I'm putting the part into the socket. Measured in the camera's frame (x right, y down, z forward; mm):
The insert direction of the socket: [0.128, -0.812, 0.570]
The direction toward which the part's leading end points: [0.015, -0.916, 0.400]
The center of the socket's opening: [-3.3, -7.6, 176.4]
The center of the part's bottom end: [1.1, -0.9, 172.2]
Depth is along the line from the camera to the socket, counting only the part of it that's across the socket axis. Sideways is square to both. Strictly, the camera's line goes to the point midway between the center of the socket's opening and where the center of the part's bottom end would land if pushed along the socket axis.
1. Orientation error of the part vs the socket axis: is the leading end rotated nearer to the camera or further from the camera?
nearer
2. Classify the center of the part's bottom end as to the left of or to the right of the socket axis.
right
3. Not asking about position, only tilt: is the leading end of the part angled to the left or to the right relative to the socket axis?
left
